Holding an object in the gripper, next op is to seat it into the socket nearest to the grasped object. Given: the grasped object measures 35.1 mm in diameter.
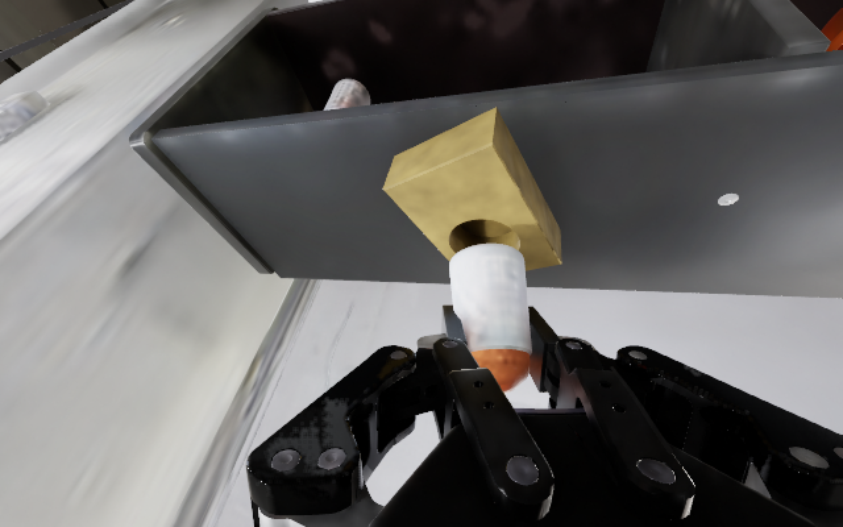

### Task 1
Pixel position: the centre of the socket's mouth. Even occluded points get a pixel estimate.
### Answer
(483,243)

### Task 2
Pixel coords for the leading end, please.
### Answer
(485,260)

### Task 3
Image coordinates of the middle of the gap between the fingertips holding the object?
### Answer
(485,325)

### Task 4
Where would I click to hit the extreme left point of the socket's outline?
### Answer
(448,240)

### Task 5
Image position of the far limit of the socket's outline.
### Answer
(481,263)

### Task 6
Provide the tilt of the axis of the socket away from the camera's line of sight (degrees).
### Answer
51°

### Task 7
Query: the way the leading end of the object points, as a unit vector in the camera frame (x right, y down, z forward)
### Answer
[0.00, -0.89, 0.46]

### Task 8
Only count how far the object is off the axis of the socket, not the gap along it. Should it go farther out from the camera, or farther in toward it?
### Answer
Farther out from the camera, 6.7 mm.

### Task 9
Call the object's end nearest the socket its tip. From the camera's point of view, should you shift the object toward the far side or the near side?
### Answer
The far side

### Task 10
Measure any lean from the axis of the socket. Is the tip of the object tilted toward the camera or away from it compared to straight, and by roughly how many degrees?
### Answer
Toward the camera, 8°

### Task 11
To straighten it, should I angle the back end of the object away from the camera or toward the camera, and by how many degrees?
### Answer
Toward the camera, 8 degrees

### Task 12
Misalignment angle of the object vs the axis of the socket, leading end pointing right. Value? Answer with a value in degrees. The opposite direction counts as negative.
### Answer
-10
